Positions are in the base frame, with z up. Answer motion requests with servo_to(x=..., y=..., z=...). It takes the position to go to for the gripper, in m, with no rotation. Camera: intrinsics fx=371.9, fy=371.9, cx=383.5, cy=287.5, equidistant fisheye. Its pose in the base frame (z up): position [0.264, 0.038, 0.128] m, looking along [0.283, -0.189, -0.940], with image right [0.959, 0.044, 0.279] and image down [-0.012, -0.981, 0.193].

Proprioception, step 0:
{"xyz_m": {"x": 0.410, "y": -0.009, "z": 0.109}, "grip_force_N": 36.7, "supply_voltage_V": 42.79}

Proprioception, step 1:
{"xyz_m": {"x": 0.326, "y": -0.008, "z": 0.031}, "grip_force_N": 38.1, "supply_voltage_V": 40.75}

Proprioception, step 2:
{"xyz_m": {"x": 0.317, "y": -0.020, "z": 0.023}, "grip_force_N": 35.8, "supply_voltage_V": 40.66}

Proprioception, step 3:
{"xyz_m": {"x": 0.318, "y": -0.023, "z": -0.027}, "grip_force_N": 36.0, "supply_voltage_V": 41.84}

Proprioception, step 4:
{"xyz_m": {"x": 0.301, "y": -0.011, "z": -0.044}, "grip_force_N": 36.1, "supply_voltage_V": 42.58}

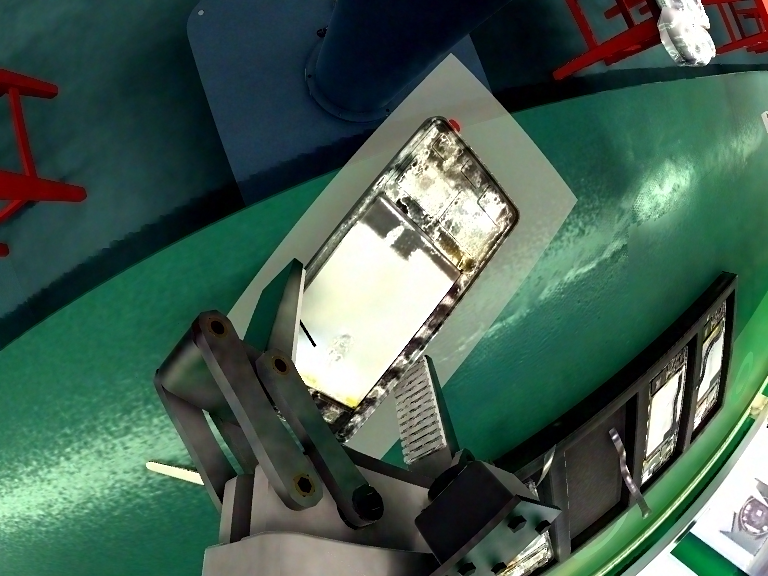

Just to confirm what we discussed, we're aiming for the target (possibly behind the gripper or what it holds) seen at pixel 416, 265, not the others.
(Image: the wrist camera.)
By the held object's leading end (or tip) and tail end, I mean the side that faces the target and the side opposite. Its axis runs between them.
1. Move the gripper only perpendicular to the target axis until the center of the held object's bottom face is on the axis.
servo_to(x=0.320, y=-0.002, z=-0.044)
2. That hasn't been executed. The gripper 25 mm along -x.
servo_to(x=0.276, y=-0.011, z=-0.044)
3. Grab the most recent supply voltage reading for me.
42.58 V
